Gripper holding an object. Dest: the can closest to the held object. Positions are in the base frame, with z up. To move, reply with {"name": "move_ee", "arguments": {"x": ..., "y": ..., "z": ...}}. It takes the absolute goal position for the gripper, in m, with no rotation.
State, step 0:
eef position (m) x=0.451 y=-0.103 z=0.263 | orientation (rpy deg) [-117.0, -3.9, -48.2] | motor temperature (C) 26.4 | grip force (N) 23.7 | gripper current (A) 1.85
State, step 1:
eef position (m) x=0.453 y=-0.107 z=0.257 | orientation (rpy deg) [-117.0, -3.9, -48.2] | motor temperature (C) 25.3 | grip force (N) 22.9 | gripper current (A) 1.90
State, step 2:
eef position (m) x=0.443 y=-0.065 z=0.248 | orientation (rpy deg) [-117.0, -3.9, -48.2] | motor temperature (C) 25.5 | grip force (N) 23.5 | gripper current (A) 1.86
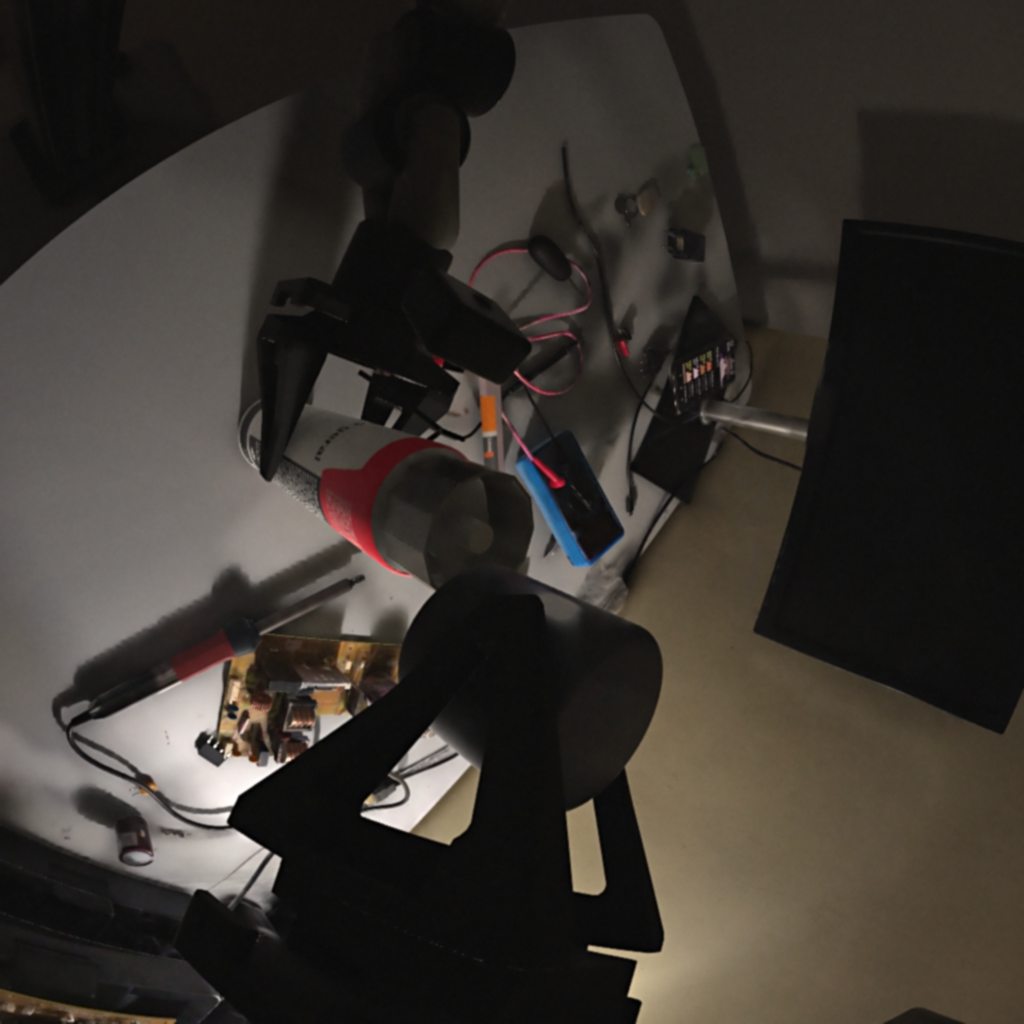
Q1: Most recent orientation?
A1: [-117.0, -3.9, -48.2]

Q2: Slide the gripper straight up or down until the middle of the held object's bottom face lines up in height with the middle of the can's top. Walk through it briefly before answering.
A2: Now at x=0.443 y=-0.065 z=0.248
Move by x=0.000 y=0.000 z=-0.022
x: 0.443 + 0.000 = 0.443
y: -0.065 + 0.000 = -0.065
z: 0.248 - 0.022 = 0.226
Answer: {"name": "move_ee", "arguments": {"x": 0.443, "y": -0.065, "z": 0.226}}
